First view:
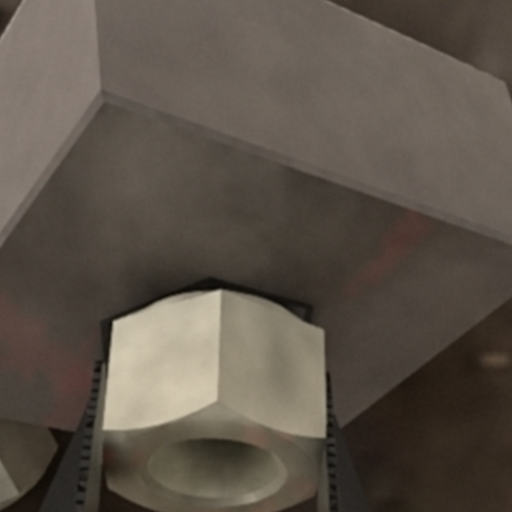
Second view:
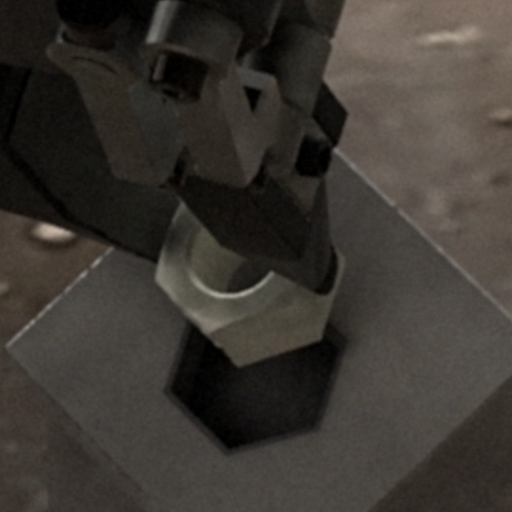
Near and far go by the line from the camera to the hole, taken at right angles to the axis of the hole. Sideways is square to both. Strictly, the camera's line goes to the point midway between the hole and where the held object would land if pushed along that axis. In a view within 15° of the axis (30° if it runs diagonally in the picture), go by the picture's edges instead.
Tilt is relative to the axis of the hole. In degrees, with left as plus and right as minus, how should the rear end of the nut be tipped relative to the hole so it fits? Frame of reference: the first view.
-8°

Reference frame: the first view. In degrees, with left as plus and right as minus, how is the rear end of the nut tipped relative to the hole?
+8°

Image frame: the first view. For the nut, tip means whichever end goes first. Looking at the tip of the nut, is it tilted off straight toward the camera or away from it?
Away

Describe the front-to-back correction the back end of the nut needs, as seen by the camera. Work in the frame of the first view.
Leaning away from the camera

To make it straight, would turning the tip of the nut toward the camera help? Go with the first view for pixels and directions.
Yes

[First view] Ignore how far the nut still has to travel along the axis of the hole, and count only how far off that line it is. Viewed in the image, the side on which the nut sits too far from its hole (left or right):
Right

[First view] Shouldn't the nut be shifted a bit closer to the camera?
No

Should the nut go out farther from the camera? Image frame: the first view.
Yes
